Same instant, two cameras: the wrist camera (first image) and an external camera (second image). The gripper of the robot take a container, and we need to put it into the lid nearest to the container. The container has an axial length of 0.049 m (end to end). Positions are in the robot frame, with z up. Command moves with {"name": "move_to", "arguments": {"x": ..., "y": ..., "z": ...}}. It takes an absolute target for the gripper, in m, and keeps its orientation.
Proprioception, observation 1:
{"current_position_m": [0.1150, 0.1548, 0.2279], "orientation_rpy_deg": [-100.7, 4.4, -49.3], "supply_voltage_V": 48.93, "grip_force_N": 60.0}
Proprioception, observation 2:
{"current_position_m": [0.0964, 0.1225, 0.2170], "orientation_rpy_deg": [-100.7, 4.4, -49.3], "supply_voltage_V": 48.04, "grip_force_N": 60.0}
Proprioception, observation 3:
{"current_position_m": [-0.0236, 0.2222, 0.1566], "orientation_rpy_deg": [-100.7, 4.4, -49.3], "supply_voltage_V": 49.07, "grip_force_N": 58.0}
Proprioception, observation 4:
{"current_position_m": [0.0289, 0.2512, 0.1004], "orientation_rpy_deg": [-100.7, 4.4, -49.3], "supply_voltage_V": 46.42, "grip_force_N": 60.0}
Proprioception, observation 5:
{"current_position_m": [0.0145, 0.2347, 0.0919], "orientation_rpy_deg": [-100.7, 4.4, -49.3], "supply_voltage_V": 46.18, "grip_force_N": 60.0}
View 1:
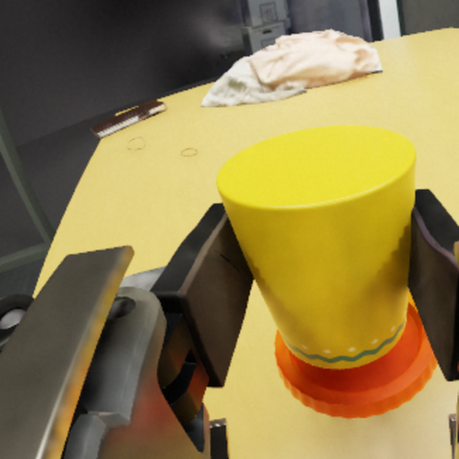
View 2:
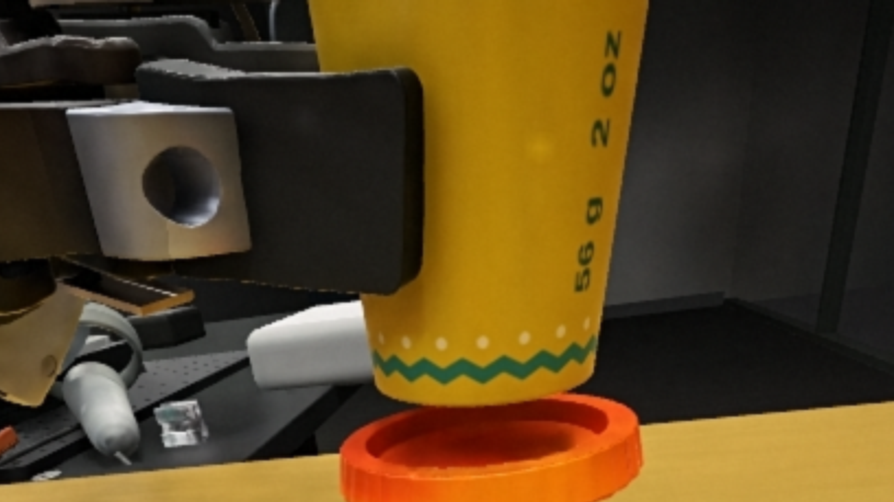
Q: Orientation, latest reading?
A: [-100.7, 4.4, -49.3]
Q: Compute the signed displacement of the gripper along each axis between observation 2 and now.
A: [-0.0819, 0.1122, -0.1251]
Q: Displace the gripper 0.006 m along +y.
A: {"name": "move_to", "arguments": {"x": 0.0145, "y": 0.2407, "z": 0.0919}}
